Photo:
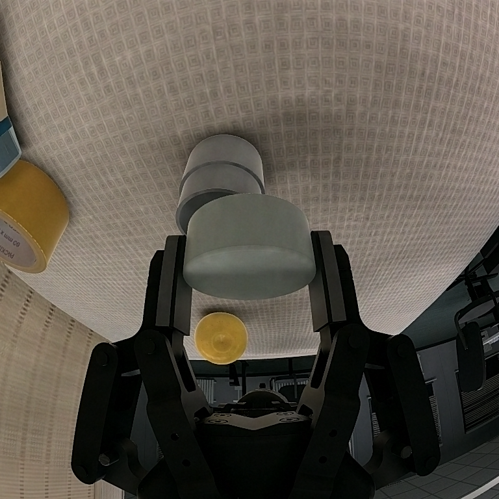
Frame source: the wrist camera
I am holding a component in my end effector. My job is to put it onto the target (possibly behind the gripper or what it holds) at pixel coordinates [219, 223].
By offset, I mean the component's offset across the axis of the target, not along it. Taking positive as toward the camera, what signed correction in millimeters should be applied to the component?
-12.1 mm
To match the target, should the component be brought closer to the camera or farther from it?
Farther
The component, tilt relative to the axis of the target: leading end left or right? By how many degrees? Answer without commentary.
1° left
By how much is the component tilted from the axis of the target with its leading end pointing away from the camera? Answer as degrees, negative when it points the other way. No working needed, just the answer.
-9
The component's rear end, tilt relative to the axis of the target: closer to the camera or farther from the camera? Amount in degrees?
9° farther
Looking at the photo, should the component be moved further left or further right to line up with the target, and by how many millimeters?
Further left, 13.9 mm
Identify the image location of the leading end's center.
(248, 233)
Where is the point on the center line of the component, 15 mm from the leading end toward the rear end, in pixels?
(249, 264)
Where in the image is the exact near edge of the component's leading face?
(254, 192)
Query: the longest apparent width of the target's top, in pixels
87
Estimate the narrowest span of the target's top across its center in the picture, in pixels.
61
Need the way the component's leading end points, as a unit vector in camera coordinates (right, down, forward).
[-0.02, -0.88, 0.48]
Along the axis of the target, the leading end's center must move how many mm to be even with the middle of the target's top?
16.5 mm
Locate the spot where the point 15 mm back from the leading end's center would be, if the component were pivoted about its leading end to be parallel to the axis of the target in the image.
(248, 261)
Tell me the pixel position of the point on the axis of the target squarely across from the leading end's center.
(216, 249)
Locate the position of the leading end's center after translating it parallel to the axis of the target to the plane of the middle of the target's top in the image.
(248, 207)
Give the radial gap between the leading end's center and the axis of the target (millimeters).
18.4
